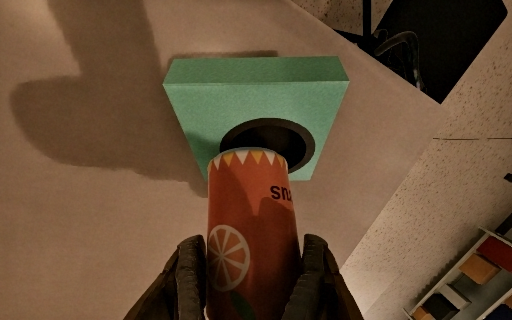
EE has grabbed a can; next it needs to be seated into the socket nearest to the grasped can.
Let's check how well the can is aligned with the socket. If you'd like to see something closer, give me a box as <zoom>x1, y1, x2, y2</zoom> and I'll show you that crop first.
<zoom>110, 60, 370, 320</zoom>
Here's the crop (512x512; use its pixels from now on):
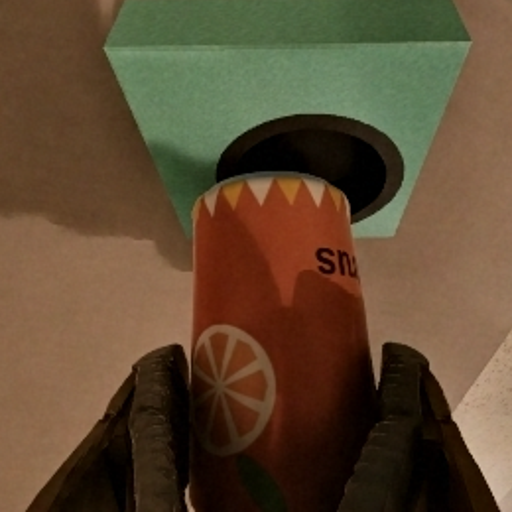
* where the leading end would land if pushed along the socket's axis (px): [270, 184]
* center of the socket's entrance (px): [309, 183]
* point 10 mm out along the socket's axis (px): [310, 201]
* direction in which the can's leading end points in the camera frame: [-0.08, -0.92, 0.38]
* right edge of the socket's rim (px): [385, 183]
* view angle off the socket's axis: 52°

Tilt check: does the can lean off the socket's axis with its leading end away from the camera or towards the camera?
towards

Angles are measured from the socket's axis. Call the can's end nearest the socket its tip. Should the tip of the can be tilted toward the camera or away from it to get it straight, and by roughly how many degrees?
Away from the camera, 14°
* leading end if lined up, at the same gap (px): [310, 196]
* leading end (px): [270, 196]
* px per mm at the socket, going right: 2.2
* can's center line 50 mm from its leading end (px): [277, 313]

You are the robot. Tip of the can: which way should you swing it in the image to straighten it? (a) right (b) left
a

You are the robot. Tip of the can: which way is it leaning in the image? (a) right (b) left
b
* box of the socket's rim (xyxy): [233, 128, 386, 223]
